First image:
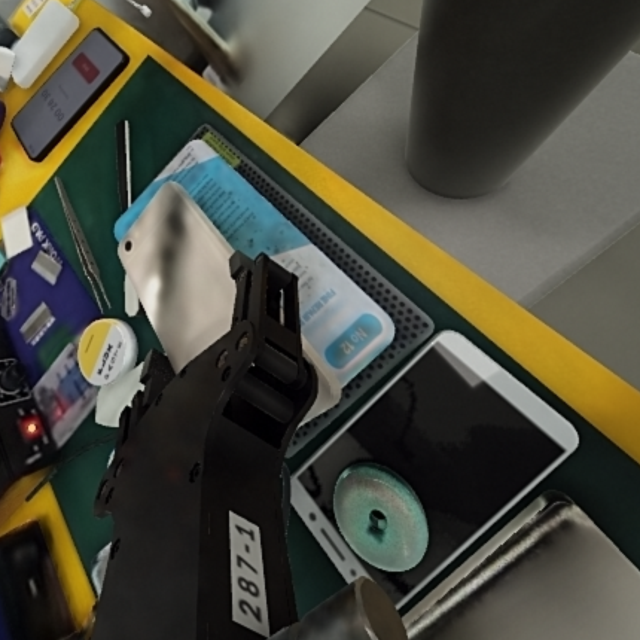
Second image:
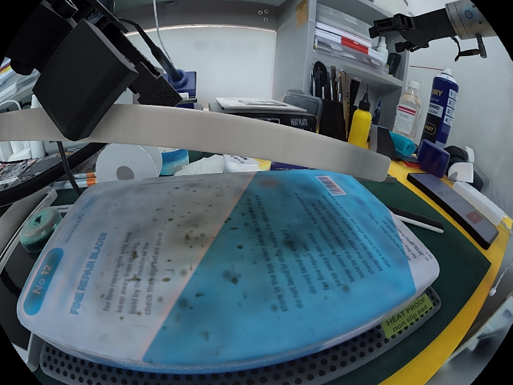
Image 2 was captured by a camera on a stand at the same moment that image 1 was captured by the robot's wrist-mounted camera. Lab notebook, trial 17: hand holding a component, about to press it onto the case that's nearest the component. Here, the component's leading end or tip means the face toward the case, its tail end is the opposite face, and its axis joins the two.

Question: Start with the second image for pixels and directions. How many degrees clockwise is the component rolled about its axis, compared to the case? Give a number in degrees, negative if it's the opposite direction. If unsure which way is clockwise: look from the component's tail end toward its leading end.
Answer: 0

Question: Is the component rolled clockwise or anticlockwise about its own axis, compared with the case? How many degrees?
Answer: 0°

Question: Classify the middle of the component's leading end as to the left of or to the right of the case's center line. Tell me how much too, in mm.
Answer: 17.0 mm left

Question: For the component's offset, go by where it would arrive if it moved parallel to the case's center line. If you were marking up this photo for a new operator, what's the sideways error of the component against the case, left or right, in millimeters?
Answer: Left, 17.0 mm

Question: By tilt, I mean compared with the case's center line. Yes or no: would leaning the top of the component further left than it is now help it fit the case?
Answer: yes

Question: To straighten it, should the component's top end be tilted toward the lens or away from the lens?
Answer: Toward the lens, 9 degrees.

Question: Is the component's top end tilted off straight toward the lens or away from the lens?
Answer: Away from the lens, 9 degrees.

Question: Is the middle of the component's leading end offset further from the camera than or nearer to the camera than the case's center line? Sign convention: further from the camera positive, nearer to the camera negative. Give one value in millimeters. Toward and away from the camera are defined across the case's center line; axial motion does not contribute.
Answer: 13.0

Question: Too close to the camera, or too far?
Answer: Too far.
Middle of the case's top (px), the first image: (224, 269)
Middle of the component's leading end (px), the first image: (204, 301)
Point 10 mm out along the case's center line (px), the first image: (218, 267)
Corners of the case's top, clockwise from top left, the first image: (196, 133), (406, 332), (264, 459), (108, 228)
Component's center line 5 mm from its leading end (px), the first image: (198, 300)
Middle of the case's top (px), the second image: (225, 227)
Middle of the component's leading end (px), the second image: (172, 132)
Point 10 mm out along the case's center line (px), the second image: (224, 207)
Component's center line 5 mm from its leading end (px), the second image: (174, 118)
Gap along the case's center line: 37.1 mm
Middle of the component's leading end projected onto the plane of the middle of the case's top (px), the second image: (183, 213)
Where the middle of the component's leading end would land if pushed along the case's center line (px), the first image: (229, 302)

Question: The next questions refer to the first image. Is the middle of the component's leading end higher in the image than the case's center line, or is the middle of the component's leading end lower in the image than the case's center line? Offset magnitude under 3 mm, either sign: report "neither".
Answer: Lower

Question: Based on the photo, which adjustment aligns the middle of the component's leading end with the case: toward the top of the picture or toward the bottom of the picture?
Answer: Up

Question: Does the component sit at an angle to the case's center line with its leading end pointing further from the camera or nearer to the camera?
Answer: Nearer

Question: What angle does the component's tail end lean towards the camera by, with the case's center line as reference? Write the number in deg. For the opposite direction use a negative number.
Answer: -14
